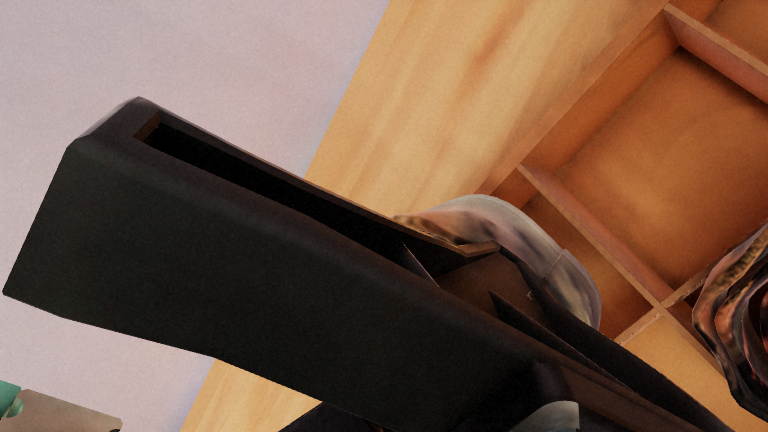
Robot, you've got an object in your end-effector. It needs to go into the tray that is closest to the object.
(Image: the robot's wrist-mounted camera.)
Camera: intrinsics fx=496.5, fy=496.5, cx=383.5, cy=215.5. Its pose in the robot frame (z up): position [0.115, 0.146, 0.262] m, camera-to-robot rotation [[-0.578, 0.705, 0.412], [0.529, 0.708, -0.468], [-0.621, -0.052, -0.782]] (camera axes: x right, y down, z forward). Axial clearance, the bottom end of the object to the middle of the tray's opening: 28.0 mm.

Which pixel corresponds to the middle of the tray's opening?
(512, 293)
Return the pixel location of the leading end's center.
(483, 297)
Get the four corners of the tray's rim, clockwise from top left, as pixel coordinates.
(516, 166), (655, 307), (509, 422), (409, 282)
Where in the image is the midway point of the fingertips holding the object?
(405, 316)
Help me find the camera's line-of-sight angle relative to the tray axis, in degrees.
24°
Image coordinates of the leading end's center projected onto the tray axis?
(484, 297)
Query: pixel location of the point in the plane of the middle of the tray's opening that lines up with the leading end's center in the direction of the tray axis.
(511, 293)
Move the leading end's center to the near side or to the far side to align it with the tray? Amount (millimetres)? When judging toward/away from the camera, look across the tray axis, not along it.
Near side, 0.4 mm
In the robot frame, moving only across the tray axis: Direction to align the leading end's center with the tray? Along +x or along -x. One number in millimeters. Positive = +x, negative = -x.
-0.3
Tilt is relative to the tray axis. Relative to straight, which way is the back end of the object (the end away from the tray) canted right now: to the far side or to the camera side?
Camera side
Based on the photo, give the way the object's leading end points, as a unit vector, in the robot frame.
[-0.01, -0.28, -0.96]
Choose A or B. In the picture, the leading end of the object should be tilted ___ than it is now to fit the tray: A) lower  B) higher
A
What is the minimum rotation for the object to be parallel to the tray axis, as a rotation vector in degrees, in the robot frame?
[16, -1, 0]
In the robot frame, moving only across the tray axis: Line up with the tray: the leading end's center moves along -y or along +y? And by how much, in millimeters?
+y, 0.3 mm
